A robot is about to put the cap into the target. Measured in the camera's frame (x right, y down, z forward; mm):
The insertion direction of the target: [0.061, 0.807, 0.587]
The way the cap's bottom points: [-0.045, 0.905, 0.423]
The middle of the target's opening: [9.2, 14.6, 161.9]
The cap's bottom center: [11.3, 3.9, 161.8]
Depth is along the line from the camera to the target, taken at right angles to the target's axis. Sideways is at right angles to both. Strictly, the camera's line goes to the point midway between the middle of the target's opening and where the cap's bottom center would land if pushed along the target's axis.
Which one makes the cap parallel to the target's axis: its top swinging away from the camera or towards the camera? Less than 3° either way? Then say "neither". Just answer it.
Towards
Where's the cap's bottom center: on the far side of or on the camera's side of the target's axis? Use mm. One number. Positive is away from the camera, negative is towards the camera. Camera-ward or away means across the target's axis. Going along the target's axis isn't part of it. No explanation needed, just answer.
6
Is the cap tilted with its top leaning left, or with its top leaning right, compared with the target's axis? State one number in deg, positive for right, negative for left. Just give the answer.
6
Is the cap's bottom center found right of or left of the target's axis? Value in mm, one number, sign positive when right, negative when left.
2
